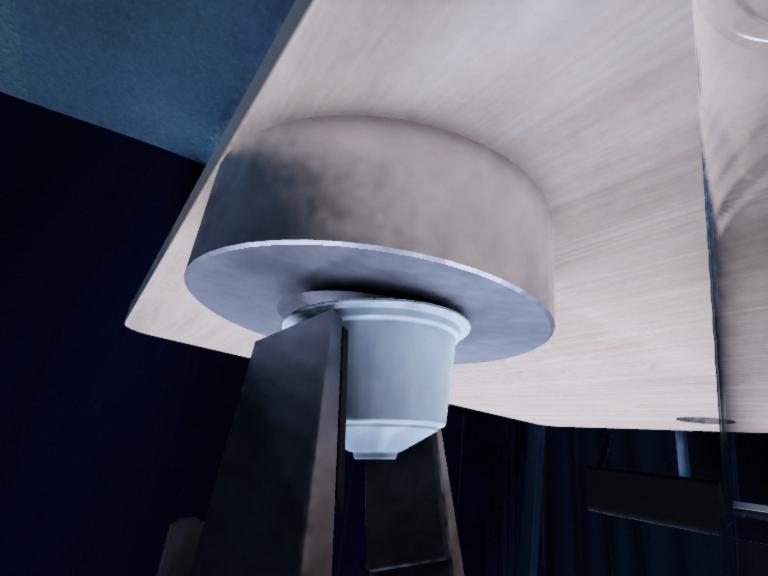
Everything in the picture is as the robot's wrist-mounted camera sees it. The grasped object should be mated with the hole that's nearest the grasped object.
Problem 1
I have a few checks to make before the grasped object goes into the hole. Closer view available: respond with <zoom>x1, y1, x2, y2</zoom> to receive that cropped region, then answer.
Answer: <zoom>190, 140, 580, 530</zoom>
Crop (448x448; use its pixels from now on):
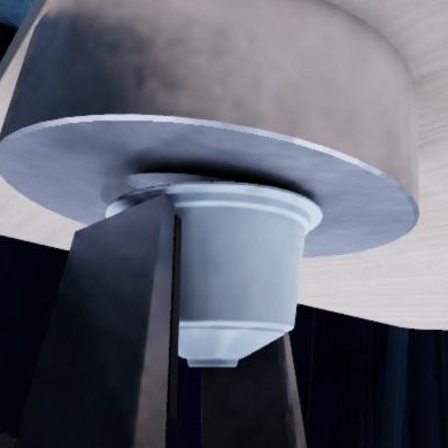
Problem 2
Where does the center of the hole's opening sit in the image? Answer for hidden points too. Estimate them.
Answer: [204, 212]
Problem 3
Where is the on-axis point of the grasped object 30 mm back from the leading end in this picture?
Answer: [212, 337]
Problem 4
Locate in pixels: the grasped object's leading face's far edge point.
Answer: [210, 240]
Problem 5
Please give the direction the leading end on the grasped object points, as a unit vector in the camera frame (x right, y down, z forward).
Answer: [0.00, -0.93, 0.37]
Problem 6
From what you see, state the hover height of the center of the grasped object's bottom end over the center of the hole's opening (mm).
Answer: 4 mm
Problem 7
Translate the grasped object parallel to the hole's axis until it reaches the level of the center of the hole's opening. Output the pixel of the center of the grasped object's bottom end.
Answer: [216, 199]
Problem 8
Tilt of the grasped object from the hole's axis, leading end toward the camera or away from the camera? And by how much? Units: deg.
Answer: away, 1°
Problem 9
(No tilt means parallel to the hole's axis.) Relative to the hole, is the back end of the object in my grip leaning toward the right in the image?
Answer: Yes
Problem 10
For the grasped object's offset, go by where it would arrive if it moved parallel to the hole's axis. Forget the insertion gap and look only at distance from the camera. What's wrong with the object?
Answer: Too close to the camera.
